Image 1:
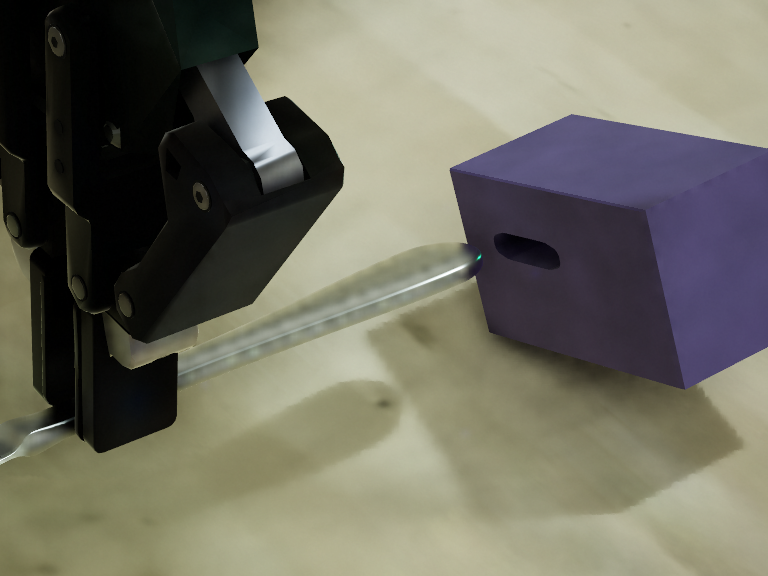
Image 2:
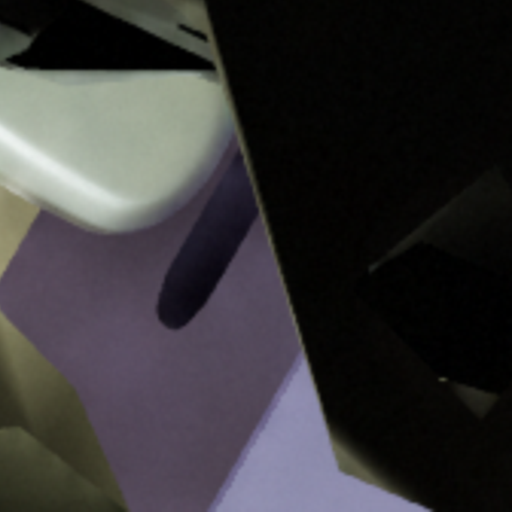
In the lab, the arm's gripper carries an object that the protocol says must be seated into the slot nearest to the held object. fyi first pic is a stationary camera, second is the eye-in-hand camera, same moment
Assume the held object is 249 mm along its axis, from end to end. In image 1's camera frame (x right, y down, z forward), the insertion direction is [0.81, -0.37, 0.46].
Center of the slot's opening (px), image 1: (526, 251)
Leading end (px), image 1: (471, 250)
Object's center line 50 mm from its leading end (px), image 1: (293, 325)
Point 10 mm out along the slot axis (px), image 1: (492, 267)
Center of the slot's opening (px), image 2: (224, 221)
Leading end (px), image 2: (213, 152)
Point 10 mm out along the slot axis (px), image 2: (165, 192)
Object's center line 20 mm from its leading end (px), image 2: (90, 90)
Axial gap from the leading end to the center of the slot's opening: 10 mm
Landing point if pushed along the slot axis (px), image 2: (274, 184)
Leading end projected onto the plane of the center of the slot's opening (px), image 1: (507, 233)
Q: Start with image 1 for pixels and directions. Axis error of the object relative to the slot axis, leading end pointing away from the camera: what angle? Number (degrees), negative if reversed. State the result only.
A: +1
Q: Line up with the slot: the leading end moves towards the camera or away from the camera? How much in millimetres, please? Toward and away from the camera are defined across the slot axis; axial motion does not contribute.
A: Towards, 5 mm
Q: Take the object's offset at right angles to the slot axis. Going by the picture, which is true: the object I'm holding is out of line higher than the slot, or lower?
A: higher
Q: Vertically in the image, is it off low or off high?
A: High
